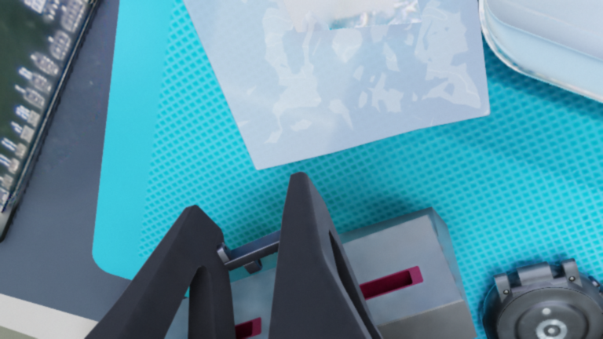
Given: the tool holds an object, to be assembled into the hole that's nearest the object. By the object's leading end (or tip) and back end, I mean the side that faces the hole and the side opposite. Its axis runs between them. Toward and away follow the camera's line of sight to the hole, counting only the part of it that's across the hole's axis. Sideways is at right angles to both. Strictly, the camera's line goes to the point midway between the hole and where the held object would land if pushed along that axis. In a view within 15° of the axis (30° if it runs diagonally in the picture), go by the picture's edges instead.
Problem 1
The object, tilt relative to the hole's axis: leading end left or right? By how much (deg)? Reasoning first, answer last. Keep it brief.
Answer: Leading end at (283, 258)
10 mm back along its center line: (266, 235)
If it were straight, that would be at (267, 235)
The difference has a component of 0.6 px left
At about 3.96 px/mm, that's 0.6 / 3.96 = 0.2 mm
Its back end leans asin(0.2 / 10) = 1° that way, so its leading end points right
So: right, 1°

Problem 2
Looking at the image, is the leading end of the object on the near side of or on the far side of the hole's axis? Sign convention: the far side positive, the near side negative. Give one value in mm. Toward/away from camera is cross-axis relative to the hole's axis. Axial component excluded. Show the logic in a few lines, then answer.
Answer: Leading end at (283, 258), hole at (364, 291)
Gap along the axis ≈ 21.8 mm
Pushed straight in, it lands at (314, 303)
Its miss has a component of 17.7 px to the far side
Scale that way ≈ 2.78 px/mm
Offset = 17.7 / 2.78 = 6.4 mm
So: +6.4

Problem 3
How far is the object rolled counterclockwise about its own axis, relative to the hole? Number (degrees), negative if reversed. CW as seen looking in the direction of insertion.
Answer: +3

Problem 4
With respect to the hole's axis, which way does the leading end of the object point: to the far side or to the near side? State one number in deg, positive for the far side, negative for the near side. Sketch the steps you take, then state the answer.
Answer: If it were straight, the object would be seen about 47° from end-on
It's seen about 47° from end-on
Its back end leans 47 - 47 = 0°
So: 0

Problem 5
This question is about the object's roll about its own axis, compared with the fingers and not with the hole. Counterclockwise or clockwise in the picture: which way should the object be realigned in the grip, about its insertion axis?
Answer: clockwise

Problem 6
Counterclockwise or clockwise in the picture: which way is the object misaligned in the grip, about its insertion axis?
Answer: counterclockwise

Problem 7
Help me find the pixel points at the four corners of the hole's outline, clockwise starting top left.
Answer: (319, 299), (408, 270), (413, 283), (321, 313)

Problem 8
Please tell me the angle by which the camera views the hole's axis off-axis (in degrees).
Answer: 38°

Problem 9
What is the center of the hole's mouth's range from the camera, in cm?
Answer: 13.8 cm

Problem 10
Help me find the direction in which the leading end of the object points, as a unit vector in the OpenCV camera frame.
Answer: [0.41, 0.71, 0.57]

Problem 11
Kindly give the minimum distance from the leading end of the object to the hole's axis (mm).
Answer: 15.4 mm
